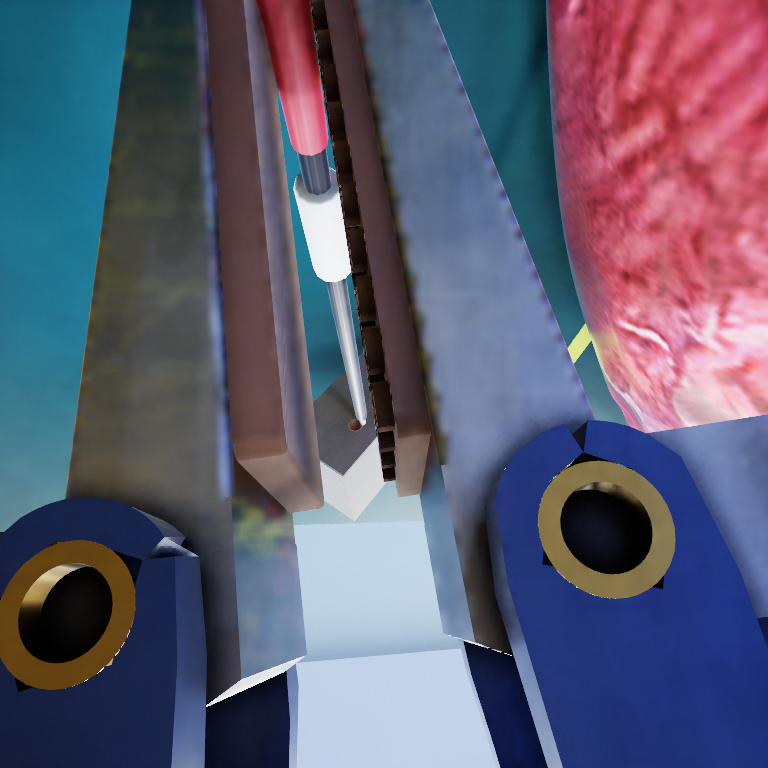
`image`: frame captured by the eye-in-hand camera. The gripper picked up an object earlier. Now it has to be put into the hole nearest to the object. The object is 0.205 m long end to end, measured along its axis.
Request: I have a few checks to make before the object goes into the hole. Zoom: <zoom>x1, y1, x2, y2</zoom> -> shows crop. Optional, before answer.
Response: <zoom>300, 360, 400, 460</zoom>
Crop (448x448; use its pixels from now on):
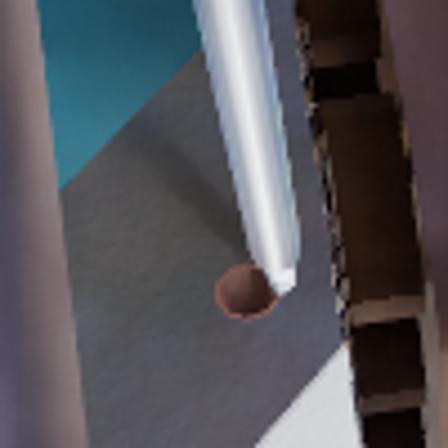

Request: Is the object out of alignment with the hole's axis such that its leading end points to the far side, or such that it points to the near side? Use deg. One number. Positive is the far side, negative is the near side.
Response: 20

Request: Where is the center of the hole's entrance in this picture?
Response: [248, 291]

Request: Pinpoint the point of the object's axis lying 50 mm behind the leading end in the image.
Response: [246, 93]

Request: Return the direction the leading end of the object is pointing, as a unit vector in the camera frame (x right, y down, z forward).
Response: [0.01, 0.31, 0.95]

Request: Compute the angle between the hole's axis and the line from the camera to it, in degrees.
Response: 34 degrees

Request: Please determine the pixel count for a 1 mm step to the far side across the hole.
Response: 9.7

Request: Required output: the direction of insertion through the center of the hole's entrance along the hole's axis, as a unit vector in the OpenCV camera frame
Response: [0.07, 0.61, 0.79]

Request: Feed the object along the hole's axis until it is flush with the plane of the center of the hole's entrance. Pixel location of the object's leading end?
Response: [282, 286]
